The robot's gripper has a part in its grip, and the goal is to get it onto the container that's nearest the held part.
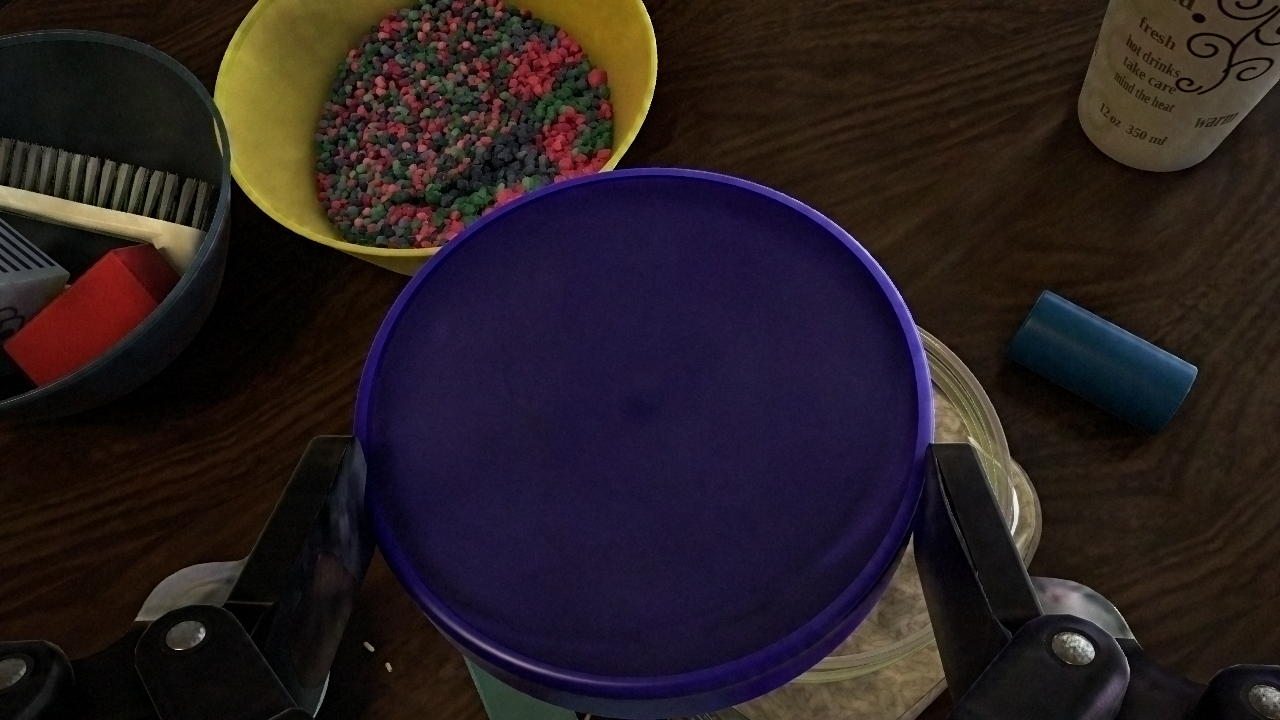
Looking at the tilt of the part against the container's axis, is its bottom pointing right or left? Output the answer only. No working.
right
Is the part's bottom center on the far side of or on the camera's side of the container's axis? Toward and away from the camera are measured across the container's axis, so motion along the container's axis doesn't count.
camera's side
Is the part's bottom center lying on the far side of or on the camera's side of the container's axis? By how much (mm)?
18.9 mm to the camera's side
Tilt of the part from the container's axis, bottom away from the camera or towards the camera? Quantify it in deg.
1° towards
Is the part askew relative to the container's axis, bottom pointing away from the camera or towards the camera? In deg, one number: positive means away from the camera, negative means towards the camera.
-1
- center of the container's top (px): (813, 464)
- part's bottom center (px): (647, 434)
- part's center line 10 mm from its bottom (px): (643, 409)
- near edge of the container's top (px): (800, 667)
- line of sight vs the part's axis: 24°
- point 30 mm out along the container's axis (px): (829, 409)
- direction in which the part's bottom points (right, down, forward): [0.07, 0.47, 0.88]
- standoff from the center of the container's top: 52.8 mm
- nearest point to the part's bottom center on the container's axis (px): (843, 356)
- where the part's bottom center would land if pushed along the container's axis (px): (658, 527)
